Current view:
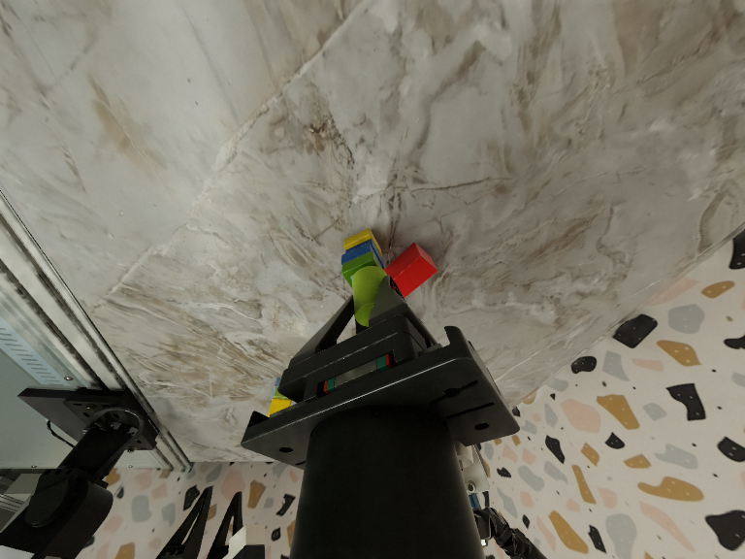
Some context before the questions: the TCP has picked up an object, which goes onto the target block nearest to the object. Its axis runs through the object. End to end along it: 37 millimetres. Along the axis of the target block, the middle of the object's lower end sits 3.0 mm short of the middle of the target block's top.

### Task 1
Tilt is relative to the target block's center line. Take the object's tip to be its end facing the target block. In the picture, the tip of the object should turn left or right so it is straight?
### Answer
right
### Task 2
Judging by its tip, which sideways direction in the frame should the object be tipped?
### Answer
Right
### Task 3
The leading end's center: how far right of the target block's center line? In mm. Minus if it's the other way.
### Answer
4.1
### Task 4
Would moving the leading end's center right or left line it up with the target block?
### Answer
left
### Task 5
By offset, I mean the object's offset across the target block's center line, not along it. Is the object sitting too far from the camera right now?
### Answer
No
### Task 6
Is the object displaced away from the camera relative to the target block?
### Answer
No
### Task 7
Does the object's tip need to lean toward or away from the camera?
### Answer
It needs to lean away from the camera.
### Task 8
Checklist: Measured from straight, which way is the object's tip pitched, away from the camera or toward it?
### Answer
The tip is pitched 6° toward the camera.
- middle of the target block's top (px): (364, 279)
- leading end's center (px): (369, 278)
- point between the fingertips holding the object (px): (372, 290)
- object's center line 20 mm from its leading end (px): (372, 297)
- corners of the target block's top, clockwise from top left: (340, 273), (372, 259), (387, 284), (357, 297)
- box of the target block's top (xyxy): [340, 259, 387, 297]
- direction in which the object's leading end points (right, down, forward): [-0.12, -0.68, 0.72]
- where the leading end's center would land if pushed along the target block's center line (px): (369, 276)
